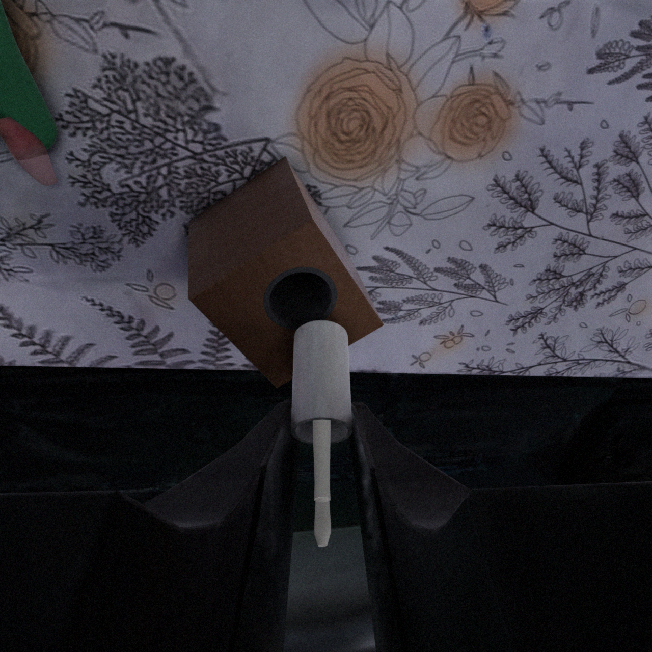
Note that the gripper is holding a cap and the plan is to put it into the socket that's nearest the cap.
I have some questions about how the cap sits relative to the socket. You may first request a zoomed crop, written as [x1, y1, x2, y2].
[140, 220, 510, 590]
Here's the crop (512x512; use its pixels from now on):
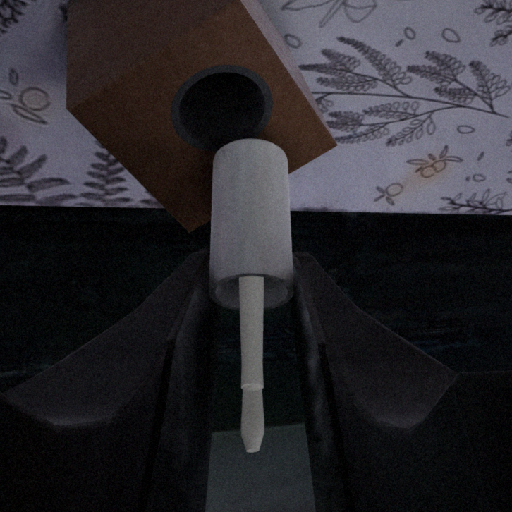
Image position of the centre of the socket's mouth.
(222, 110)
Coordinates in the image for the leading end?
(250, 159)
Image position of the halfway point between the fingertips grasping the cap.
(252, 240)
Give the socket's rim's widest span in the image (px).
87 px
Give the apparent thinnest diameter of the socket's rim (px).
71 px
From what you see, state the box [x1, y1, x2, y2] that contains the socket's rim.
[178, 72, 264, 145]
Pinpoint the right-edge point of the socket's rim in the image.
(263, 96)
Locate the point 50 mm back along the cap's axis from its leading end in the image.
(252, 402)
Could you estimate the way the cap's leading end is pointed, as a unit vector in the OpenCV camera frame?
[-0.01, -0.79, 0.62]
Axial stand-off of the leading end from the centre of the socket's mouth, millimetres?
6 mm
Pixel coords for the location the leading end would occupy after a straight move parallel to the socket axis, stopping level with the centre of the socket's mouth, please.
(244, 142)
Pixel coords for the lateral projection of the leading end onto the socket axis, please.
(227, 126)
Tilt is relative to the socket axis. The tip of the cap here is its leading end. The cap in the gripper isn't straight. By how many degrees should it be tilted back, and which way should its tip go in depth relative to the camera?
12°, tip away from the camera
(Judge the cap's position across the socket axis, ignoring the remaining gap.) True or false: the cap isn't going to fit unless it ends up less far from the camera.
True
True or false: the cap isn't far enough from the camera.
False
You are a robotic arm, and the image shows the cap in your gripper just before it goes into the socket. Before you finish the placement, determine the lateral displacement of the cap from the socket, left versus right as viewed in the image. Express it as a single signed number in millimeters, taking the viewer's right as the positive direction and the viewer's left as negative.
+2 mm
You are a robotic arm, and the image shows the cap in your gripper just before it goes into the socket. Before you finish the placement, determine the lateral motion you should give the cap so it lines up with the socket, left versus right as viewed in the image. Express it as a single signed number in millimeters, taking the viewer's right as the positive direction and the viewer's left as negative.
-2 mm
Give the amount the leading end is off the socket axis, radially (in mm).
10 mm
